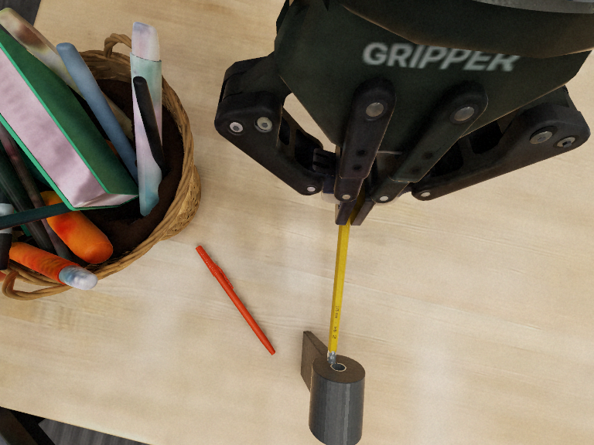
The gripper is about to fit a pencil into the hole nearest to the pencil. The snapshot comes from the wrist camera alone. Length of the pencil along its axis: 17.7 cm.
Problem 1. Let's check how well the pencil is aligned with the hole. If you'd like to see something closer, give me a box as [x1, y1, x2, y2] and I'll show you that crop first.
[270, 300, 370, 400]
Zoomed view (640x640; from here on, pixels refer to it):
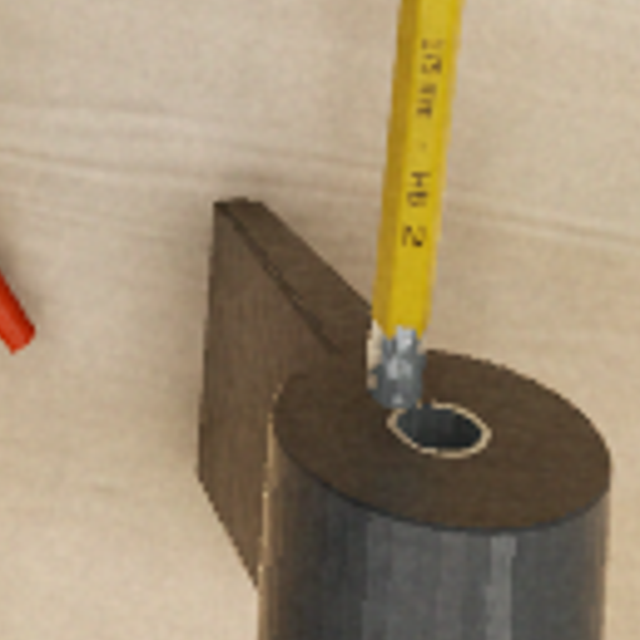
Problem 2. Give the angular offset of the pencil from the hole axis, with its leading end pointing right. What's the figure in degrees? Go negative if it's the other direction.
-2
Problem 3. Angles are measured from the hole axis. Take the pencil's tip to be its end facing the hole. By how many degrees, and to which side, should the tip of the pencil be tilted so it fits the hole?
2° to the right
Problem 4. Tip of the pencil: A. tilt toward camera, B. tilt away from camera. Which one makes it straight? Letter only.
A
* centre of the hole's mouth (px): (439, 428)
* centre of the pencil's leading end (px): (394, 386)
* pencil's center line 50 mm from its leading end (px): (424, 84)
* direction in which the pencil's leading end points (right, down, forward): [-0.03, 0.95, 0.32]
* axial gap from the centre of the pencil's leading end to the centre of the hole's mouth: 4.7 mm
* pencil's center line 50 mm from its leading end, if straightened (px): (417, 18)
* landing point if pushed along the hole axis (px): (392, 421)
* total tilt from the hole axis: 21 deg
